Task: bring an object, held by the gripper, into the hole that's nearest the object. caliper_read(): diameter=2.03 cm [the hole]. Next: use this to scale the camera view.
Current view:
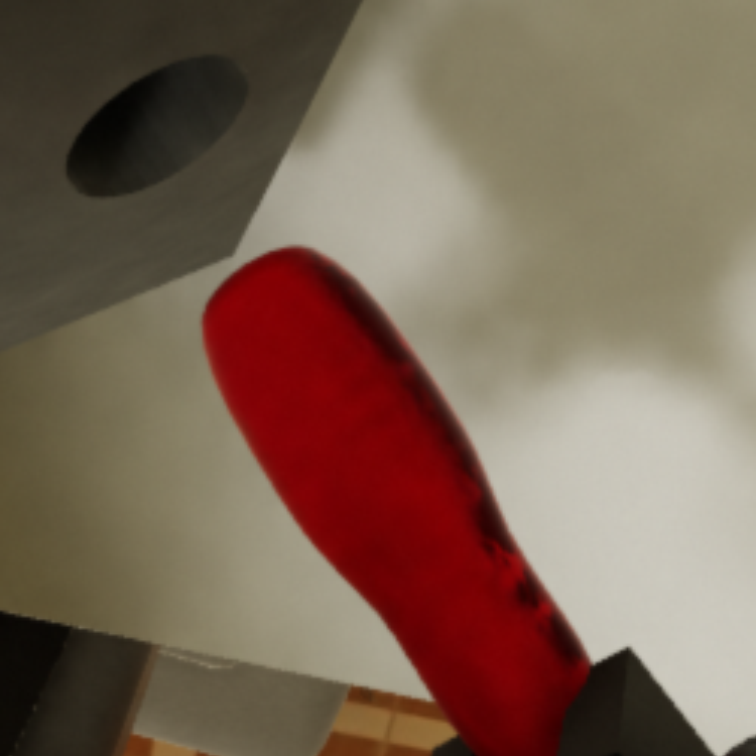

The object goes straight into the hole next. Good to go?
Not yet. Shift the object 0.0027 m toward the camera. Then guide it straight in.
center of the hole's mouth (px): (159,130)
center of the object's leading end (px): (248,271)
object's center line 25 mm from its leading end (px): (385,480)
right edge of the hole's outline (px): (247,72)
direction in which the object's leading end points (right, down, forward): [-0.55, -0.84, -0.05]
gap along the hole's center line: 0.0152 m
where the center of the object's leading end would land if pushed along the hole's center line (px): (164,142)
